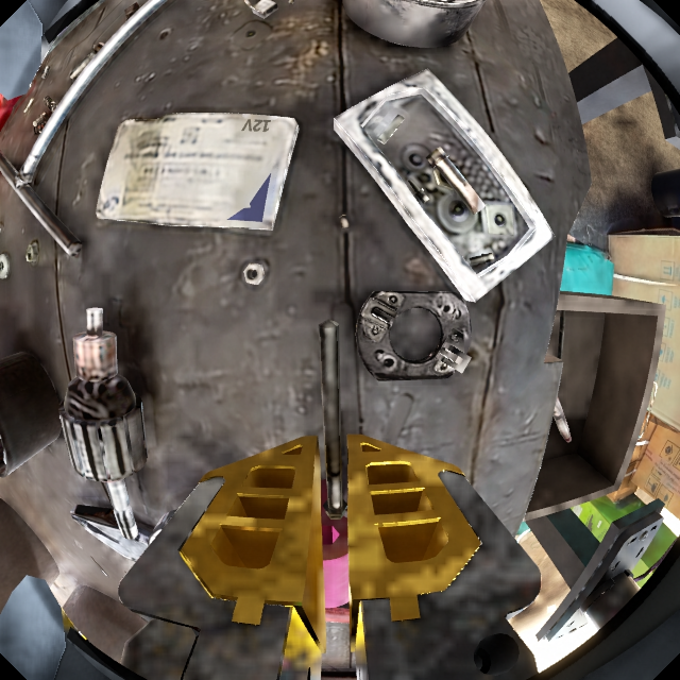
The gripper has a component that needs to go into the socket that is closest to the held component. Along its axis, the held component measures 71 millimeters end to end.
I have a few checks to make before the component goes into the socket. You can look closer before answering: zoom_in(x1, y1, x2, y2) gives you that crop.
zoom_in(260, 430, 420, 590)
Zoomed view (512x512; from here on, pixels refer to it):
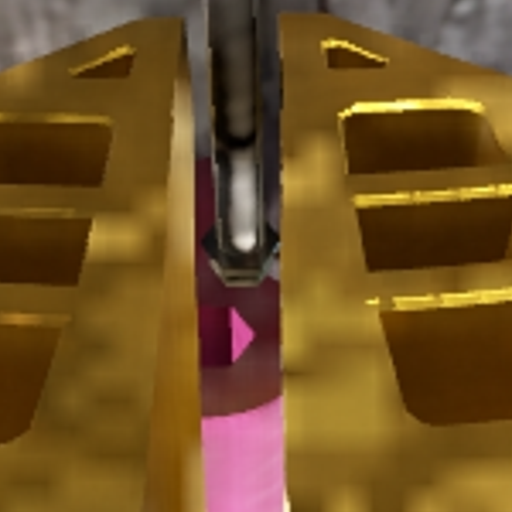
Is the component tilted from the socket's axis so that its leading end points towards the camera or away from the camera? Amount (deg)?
away, 10°
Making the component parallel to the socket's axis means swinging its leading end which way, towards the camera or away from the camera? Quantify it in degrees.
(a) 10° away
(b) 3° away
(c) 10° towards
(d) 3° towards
c
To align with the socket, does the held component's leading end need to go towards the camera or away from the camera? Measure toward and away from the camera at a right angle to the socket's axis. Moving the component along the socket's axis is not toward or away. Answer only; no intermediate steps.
towards
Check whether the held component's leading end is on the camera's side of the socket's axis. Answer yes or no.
no
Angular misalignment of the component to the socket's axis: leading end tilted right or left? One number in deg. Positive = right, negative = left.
1
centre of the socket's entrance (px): (205, 335)
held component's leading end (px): (242, 264)
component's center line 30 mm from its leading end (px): (233, 71)
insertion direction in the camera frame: [0.01, 0.98, 0.21]
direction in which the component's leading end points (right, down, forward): [0.02, 0.93, 0.37]
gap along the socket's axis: 10.2 mm
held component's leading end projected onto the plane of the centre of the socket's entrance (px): (244, 325)
